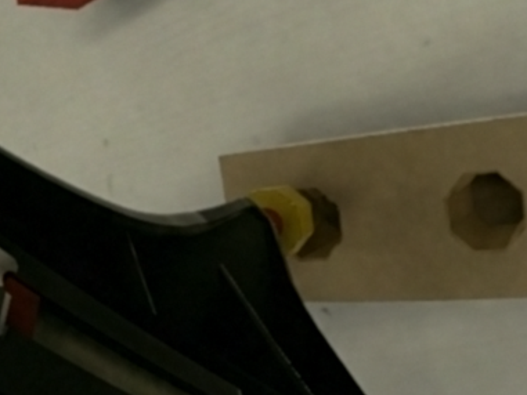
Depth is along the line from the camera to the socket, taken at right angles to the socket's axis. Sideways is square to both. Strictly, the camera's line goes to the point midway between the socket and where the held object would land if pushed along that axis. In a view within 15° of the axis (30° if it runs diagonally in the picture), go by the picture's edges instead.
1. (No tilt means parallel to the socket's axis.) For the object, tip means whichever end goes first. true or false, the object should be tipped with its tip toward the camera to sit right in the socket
true
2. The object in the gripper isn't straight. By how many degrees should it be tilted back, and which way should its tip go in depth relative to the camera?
10°, tip toward the camera
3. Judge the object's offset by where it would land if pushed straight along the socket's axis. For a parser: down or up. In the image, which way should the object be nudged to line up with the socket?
down
